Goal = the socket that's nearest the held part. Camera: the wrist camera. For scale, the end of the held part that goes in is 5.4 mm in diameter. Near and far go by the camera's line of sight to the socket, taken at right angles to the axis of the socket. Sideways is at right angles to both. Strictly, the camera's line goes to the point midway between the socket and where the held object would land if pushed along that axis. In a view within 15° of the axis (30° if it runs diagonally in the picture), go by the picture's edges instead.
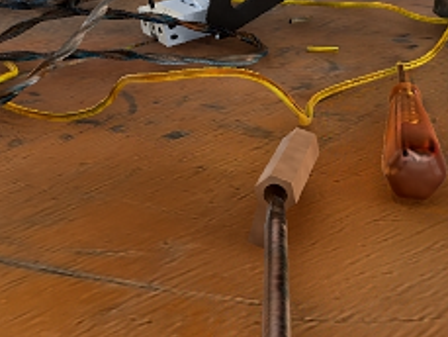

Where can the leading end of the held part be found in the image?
(275,197)
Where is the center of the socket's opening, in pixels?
(275,195)
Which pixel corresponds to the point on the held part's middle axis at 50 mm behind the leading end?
(277,296)
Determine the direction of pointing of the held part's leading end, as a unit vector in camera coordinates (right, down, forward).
[0.02, -0.38, 0.92]
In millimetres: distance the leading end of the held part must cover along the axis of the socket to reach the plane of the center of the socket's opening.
0.9 mm
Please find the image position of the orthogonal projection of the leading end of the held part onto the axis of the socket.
(274,196)
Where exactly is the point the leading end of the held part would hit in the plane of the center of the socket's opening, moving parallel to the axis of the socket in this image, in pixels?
(276,195)
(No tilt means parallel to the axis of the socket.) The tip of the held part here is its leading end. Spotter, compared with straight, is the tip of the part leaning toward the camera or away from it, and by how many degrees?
Away from the camera, 6°
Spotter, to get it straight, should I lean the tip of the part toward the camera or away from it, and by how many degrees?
Toward the camera, 6°
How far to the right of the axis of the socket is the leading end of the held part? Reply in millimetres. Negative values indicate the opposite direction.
0.3
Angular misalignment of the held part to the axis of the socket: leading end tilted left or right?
Left
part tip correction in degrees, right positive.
11
